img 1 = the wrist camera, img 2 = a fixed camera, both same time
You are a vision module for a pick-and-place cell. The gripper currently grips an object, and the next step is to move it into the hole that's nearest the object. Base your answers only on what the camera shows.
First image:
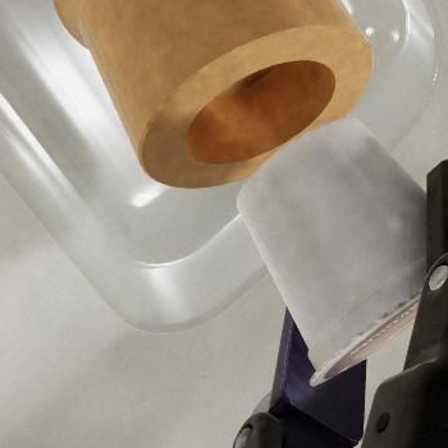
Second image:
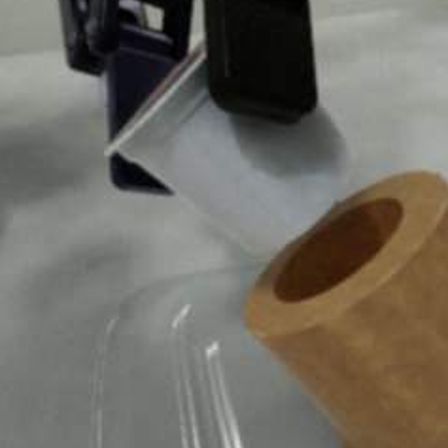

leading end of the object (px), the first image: [300, 165]
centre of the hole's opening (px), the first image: [262, 115]
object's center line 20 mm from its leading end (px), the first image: [347, 233]
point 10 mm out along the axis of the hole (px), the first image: [280, 146]
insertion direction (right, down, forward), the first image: [-0.46, -0.77, 0.44]
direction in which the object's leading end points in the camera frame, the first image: [-0.55, -0.76, 0.35]
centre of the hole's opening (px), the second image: [334, 248]
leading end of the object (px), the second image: [298, 201]
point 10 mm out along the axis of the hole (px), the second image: [312, 221]
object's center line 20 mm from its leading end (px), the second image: [246, 146]
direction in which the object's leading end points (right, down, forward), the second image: [0.70, 0.63, 0.33]
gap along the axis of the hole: 17.1 mm
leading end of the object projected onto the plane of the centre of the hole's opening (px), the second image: [337, 249]
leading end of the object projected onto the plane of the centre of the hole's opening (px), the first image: [270, 110]

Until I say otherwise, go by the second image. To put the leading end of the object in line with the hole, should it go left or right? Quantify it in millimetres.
0.5 mm left

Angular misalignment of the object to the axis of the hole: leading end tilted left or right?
right

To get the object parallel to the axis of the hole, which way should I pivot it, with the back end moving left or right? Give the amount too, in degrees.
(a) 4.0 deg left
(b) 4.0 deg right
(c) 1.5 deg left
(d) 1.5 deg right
b

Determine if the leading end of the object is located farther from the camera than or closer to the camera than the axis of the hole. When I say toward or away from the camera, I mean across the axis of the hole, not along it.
closer

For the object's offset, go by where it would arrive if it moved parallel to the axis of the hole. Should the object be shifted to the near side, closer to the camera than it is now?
No

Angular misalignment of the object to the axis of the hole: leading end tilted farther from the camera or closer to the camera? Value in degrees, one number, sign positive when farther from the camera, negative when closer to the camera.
6.1

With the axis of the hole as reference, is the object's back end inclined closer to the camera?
yes

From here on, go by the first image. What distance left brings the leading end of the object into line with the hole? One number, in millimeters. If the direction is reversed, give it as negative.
2.1

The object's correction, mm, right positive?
-2.1 mm
